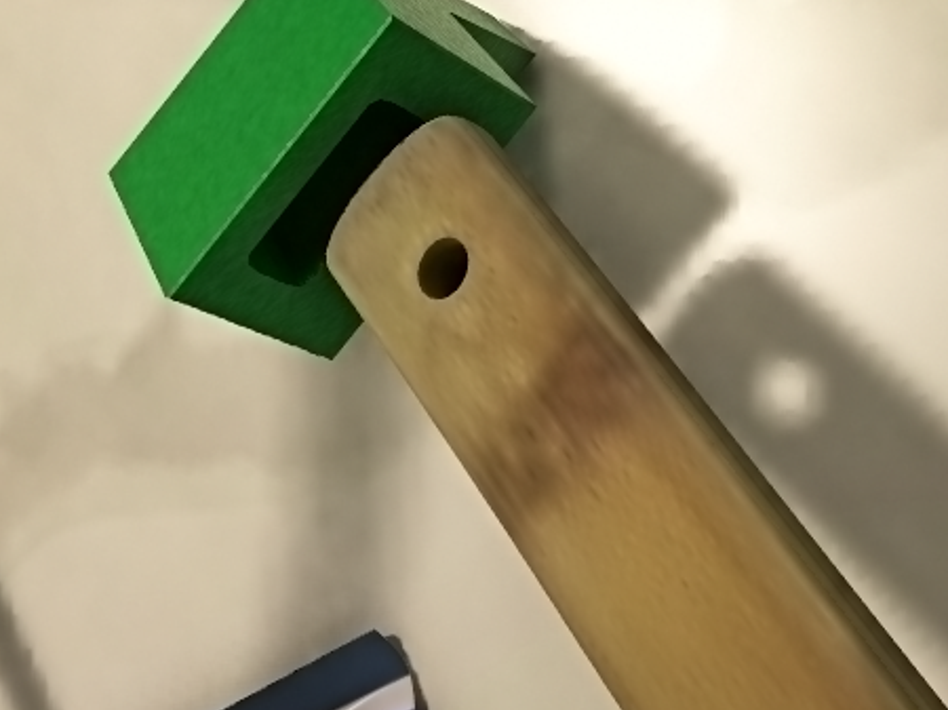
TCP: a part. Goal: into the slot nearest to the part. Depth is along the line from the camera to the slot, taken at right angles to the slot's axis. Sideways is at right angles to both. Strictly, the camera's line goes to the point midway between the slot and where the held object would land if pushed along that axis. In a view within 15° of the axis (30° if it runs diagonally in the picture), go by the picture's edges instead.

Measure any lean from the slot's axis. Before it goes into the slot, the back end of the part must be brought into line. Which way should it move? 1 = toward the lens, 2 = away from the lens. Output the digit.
1

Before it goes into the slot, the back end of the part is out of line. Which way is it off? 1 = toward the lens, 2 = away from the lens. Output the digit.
2

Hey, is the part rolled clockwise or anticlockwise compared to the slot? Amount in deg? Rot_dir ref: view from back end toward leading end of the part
0.2° clockwise

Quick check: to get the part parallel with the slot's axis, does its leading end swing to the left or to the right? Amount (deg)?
0.3° right

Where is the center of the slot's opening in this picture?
(339, 194)

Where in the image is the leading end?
(390, 178)

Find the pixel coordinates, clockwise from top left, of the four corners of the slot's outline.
(377, 93), (435, 126), (303, 291), (240, 265)

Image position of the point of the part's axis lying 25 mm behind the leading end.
(487, 311)

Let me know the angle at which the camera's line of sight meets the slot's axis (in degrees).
42.3

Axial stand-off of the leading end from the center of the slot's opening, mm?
2.6 mm

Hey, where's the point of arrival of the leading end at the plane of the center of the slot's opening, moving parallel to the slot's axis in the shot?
(381, 167)
